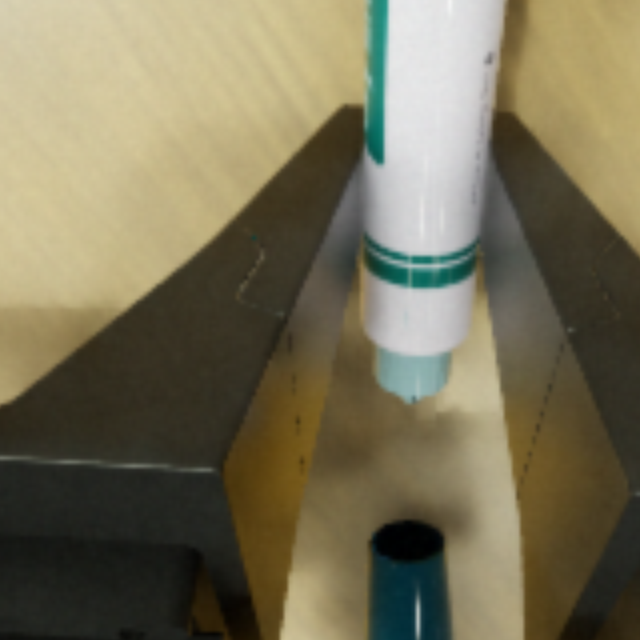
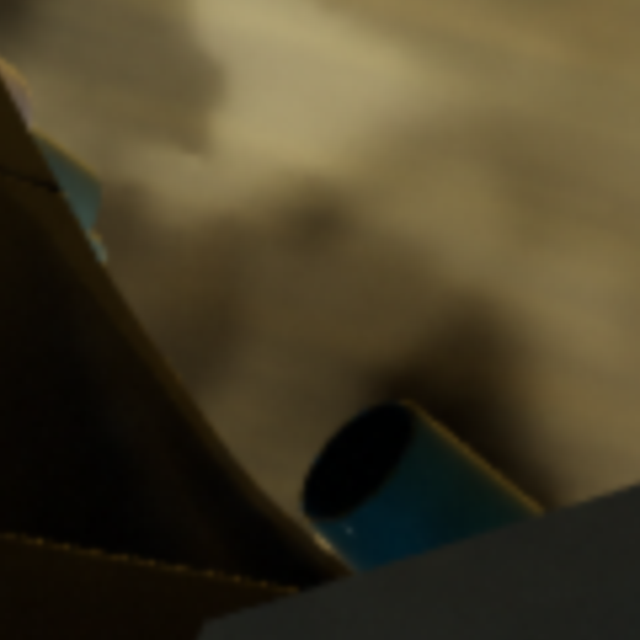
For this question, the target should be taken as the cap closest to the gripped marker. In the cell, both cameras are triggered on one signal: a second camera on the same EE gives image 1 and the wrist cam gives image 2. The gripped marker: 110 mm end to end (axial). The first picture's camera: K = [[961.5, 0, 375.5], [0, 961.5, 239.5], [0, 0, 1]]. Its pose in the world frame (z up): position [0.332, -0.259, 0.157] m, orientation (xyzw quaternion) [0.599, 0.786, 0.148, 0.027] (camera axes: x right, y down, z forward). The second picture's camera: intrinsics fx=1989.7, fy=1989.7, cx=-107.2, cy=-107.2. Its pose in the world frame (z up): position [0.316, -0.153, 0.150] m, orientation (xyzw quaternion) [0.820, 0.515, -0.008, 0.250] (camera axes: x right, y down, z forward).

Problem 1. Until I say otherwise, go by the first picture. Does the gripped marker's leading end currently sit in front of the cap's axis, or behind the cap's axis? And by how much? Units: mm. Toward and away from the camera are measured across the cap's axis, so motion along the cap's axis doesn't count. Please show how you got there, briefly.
The first picture: leading end at [410, 400], cap at [407, 540]
The second picture: leading end at [99, 265], cap at [356, 460]
Let g be the gap along the axis, d the offset away from the first picture's camera, and s the offset to the right in the first picture
s ≈ 1.4 mm
In the first picture it looks 21.5 mm out along the axis: 0.83 g + 0.55 d = 21.5
In the second picture it looks 2.9 mm across the axis (down is positive): -0.64 d - 0.77 s = 2.9
Solving: g = 30.0 mm, d = -6.2 mm
So: In front, 6.2 mm
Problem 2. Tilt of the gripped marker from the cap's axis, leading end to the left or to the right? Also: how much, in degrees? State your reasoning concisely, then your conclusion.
Leading end at [410, 400]
50 mm back along its center line: [427, 113]
If it were straight, that would be at [400, 89]
The difference has a component of 24.5 px to the right
At about 7.14 px/mm, that's 24.5 / 7.14 = 3.4 mm
Its back end leans asin(3.4 / 50) = 4° that way, so its leading end points to the left
So: Left, 4°
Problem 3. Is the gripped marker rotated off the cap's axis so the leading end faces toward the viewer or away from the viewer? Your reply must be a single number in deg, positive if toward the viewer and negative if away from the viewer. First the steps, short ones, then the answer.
If it were straight, the gripped marker would be seen about 64° from end-on
It's seen about 50° from end-on
Its back end leans 64 - 50 = 14° toward the viewer, so its leading end points away from the viewer
So: -14
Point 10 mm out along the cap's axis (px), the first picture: [405, 490]
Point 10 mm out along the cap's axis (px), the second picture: [275, 382]
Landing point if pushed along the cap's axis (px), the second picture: [356, 508]
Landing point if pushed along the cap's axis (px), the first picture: [416, 562]
